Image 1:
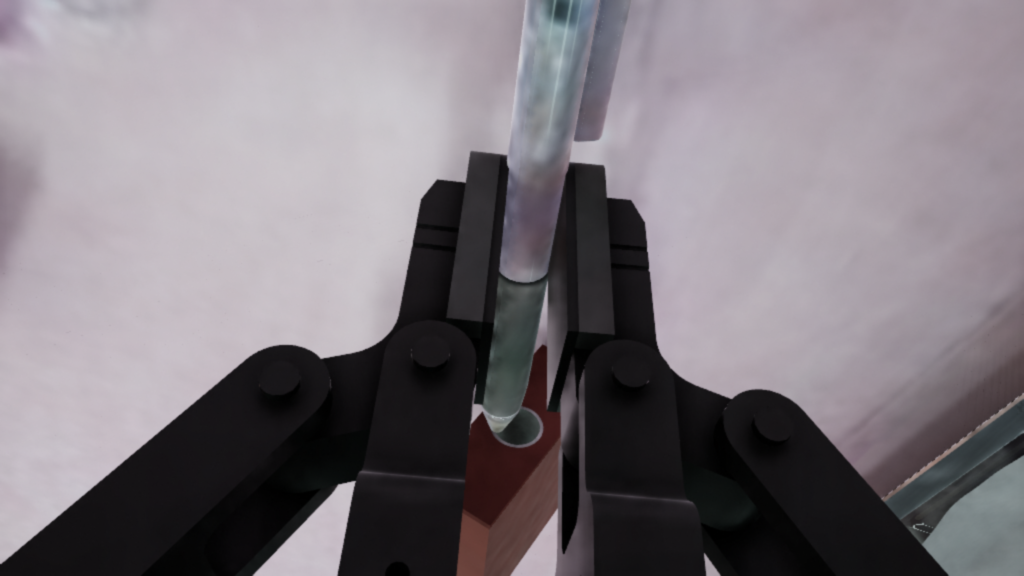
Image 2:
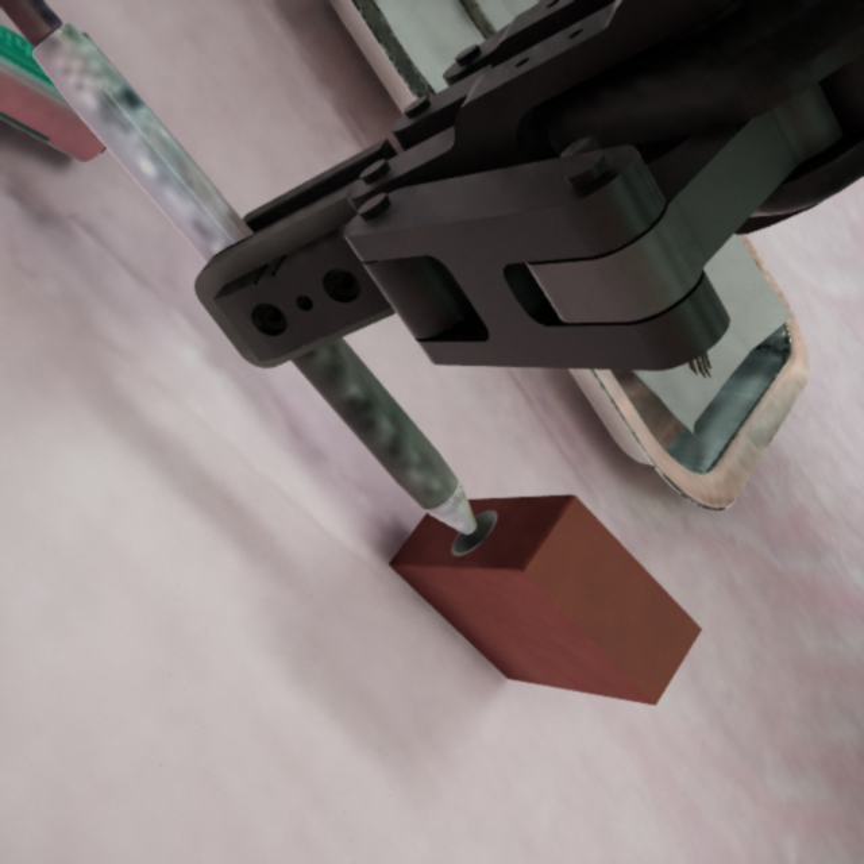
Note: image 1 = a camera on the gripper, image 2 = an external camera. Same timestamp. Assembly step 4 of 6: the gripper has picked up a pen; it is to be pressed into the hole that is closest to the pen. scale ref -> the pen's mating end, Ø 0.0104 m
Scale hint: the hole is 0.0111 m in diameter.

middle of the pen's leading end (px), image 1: (496, 427)
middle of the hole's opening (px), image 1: (516, 426)
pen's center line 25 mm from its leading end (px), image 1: (507, 360)
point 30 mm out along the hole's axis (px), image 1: (529, 337)
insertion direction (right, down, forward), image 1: [-0.09, 0.75, 0.66]
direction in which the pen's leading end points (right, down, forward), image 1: [-0.10, 0.69, 0.72]
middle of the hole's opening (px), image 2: (474, 532)
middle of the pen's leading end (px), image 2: (471, 530)
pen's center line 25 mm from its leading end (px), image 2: (396, 442)
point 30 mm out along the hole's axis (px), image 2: (377, 435)
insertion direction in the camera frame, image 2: [0.66, 0.68, 0.32]
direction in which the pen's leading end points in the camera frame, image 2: [0.60, 0.72, 0.35]
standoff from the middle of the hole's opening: 0.34 cm
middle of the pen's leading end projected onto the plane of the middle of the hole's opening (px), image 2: (482, 541)
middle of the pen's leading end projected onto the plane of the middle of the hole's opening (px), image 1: (495, 436)
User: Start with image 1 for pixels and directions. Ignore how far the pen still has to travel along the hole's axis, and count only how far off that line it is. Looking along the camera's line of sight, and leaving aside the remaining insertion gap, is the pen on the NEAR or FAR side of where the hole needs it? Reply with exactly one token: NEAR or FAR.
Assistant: NEAR
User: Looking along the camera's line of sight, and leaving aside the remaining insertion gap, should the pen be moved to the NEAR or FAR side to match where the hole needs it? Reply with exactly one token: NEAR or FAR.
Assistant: FAR
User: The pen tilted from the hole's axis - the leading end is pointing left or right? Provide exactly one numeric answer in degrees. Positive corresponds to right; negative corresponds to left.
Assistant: -1
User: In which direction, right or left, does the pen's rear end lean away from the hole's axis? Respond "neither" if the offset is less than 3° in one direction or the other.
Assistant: neither
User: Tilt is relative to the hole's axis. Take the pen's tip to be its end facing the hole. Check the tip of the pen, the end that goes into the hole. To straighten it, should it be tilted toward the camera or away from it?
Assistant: Toward the camera
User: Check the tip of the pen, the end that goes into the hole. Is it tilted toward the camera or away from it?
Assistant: Away from it
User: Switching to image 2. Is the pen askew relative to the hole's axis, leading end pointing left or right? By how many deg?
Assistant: 4° left
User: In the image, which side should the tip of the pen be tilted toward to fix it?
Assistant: Right
